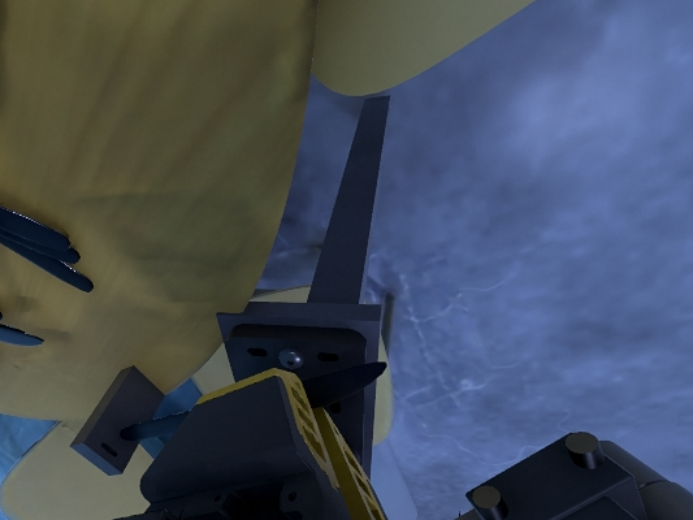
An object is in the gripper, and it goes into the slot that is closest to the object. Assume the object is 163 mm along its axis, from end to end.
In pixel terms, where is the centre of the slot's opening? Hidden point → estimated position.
(109, 449)
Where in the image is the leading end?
(122, 436)
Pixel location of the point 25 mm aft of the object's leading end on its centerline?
(149, 430)
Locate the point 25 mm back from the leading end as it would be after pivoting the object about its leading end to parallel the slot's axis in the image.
(149, 430)
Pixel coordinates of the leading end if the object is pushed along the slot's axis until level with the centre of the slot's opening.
(120, 437)
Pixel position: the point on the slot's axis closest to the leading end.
(111, 449)
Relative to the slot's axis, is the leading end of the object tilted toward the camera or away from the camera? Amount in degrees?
0.4° toward
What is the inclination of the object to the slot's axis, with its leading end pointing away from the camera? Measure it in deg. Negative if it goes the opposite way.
-0.4
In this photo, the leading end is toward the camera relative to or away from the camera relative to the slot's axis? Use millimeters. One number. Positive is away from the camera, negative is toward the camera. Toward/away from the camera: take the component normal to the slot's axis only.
8.7
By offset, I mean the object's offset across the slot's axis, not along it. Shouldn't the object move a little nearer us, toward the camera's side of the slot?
Yes
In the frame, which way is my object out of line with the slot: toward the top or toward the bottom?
top
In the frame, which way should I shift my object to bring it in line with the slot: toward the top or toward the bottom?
bottom
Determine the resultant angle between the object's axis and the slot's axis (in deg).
0.4
